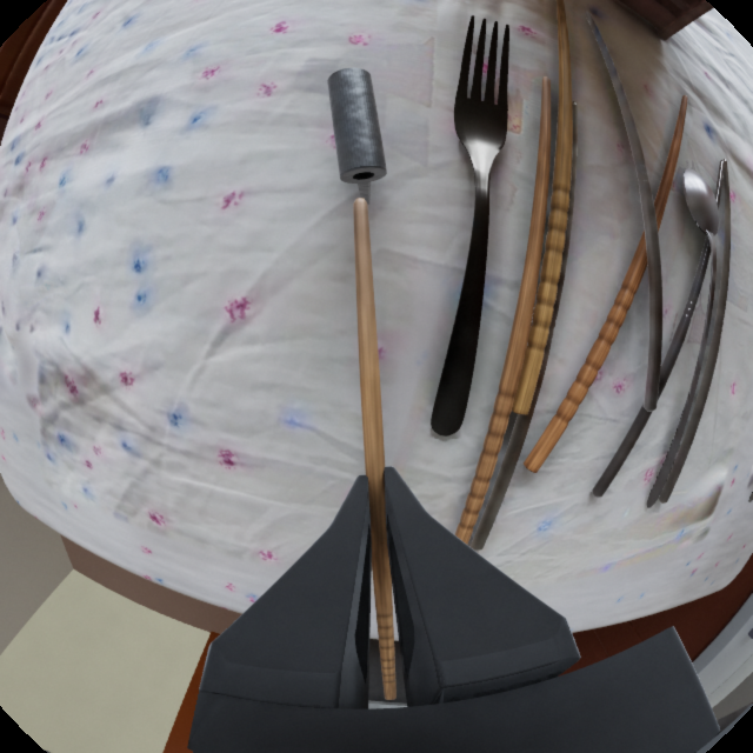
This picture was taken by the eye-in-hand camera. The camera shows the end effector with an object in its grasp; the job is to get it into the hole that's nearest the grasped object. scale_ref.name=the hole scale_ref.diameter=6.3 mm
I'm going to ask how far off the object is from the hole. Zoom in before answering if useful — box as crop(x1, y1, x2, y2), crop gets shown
crop(230, 110, 420, 300)
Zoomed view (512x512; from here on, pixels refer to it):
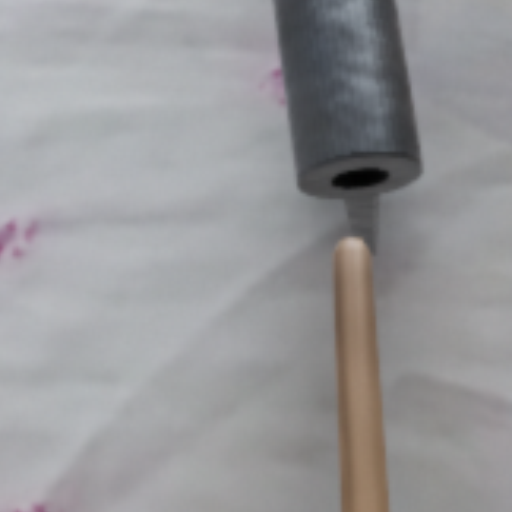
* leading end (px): (351, 241)
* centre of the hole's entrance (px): (360, 178)
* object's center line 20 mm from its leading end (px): (361, 431)
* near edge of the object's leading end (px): (350, 236)
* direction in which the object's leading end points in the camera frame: [-0.05, -0.97, -0.24]
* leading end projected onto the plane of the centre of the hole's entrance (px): (340, 166)
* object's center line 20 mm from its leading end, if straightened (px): (377, 429)
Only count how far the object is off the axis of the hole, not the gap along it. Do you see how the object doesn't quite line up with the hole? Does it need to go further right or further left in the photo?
It needs to go further right.
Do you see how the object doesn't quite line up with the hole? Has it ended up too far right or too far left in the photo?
It's ended up too far left.
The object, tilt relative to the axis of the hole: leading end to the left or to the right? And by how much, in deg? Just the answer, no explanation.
right, 5°
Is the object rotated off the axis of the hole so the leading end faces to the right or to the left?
right
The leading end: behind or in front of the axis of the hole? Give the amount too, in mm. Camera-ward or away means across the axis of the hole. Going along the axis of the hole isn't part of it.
in front, 5 mm
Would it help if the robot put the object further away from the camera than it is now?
Yes
